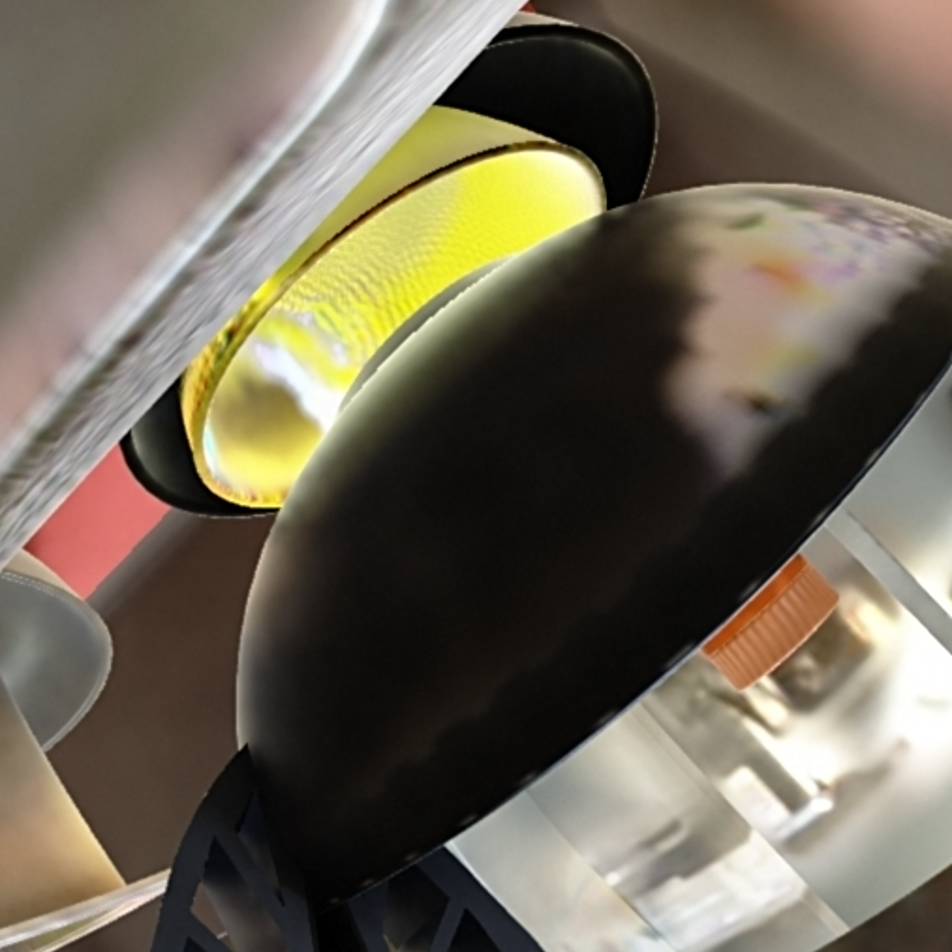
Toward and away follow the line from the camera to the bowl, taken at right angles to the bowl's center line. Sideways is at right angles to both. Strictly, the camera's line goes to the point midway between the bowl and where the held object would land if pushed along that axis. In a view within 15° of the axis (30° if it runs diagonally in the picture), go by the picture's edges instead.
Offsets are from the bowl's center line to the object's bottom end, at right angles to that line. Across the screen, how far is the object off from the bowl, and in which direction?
3.1 mm to the right

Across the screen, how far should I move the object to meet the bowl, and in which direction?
3.1 mm to the left

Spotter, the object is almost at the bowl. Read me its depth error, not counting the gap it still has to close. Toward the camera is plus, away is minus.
+7.4 mm
